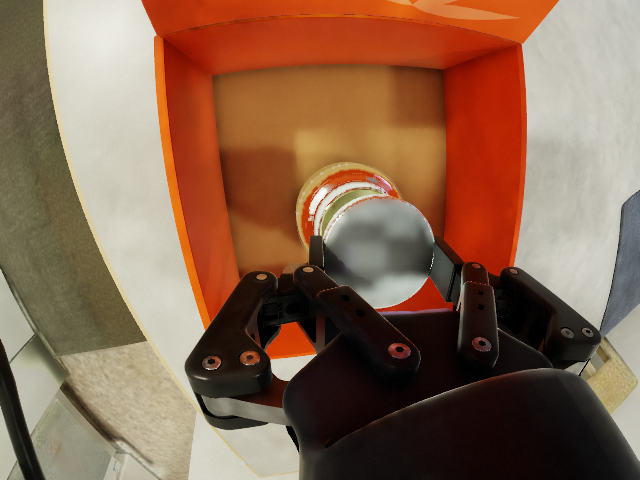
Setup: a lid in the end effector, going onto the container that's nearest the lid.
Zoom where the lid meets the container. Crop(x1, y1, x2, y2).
crop(300, 120, 480, 300)
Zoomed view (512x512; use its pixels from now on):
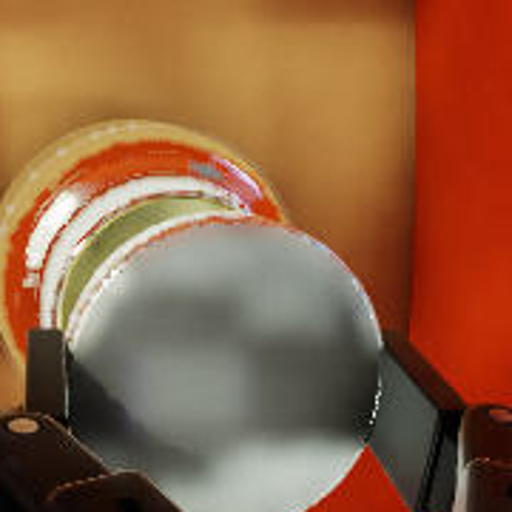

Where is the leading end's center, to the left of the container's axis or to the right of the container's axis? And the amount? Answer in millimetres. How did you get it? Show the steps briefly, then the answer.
Leading end at [218, 368], container at [177, 315]
Gap along the axis ≈ 28.1 mm
Pushed straight on, it lands at [181, 325]
Its miss has a component of 4.8 px to the right
Scale that way ≈ 4.14 px/mm
Offset = 4.8 / 4.14 = 1.2 mm
Answer: 1.2 mm right

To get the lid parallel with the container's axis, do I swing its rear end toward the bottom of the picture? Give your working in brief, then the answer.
Leading end at [218, 368]
10 mm back along its center line: [227, 380]
If it were straight, that would be at [233, 386]
The difference has a component of 6.8 px toward the top of the picture
At about 4.84 px/mm, that's 6.8 / 4.84 = 1.4 mm
Its rear end leans asin(1.4 / 10) = 8° that way, so its leading end points toward the bottom of the picture
Answer: yes

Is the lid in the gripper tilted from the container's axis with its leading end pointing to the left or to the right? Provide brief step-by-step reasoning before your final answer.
Leading end at [218, 368]
10 mm back along its center line: [227, 380]
If it were straight, that would be at [233, 386]
The difference has a component of 6.5 px to the left
At about 4.91 px/mm, that's 6.5 / 4.91 = 1.3 mm
Its rear end leans asin(1.3 / 10) = 7° that way, so its leading end points to the right
Answer: right

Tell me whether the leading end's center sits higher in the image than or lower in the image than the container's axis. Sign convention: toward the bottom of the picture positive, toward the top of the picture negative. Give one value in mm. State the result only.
2.5

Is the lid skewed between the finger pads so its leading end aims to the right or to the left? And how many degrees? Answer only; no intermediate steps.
0°

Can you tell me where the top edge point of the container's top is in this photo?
[182, 188]

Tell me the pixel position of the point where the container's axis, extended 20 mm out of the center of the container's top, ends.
[202, 343]

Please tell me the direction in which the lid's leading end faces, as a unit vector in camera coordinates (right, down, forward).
[0.00, -0.19, 0.98]

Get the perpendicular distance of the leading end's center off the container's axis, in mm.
2.8
